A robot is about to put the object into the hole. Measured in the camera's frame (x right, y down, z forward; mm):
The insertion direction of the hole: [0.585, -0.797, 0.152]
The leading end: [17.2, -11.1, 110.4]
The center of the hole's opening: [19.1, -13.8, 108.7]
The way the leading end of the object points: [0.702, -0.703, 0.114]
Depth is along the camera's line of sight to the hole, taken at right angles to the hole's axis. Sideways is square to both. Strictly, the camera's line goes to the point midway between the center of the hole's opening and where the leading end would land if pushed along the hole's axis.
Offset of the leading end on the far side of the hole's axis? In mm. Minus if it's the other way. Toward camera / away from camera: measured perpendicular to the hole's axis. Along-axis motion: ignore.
2.2
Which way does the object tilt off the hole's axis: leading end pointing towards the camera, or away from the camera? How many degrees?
Towards, 2 degrees
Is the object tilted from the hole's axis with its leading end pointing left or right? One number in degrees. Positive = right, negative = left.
9
